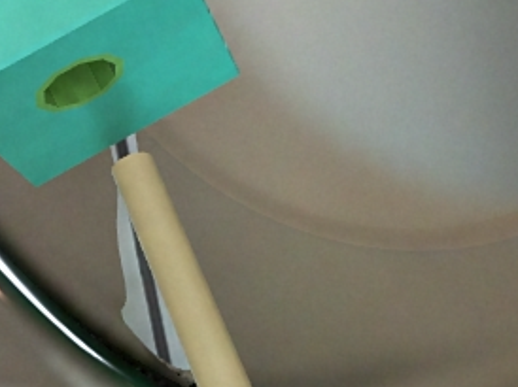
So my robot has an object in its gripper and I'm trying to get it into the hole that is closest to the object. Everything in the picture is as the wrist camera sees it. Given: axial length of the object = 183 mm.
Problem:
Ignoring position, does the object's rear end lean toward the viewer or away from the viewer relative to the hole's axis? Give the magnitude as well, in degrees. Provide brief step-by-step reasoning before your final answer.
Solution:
Leading end at [132, 164]
20 mm back along its center line: [204, 337]
If it were straight, that would be at [222, 336]
The difference has a component of 5.6 px toward the viewer
At about 2.48 px/mm, that's 5.6 / 2.48 = 2.3 mm
Its rear end leans asin(2.3 / 20) = 7° that way, so its leading end points away from the viewer
=> Toward, 7°

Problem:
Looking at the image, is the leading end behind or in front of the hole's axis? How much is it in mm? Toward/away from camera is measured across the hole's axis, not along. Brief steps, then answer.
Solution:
Leading end at [132, 164], hole at [80, 83]
Gap along the axis ≈ 11.7 mm
Pushed straight in, it lands at [81, 69]
Its miss has a component of 11.7 px toward the viewer
Scale that way ≈ 4.26 px/mm
Offset = 11.7 / 4.26 = 2.7 mm
=> In front, 2.7 mm

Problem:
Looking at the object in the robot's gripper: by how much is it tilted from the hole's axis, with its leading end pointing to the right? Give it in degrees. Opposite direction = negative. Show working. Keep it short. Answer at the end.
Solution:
Leading end at [132, 164]
20 mm back along its center line: [204, 337]
If it were straight, that would be at [222, 336]
The difference has a component of 17.0 px to the left
At about 10.47 px/mm, that's 17.0 / 10.47 = 1.6 mm
Its rear end leans asin(1.6 / 20) = 5° that way, so its leading end points to the right
=> 5

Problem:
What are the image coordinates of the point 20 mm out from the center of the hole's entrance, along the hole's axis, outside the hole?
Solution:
[165, 246]

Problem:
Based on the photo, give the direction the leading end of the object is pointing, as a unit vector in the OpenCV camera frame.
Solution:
[-0.39, -0.85, 0.35]
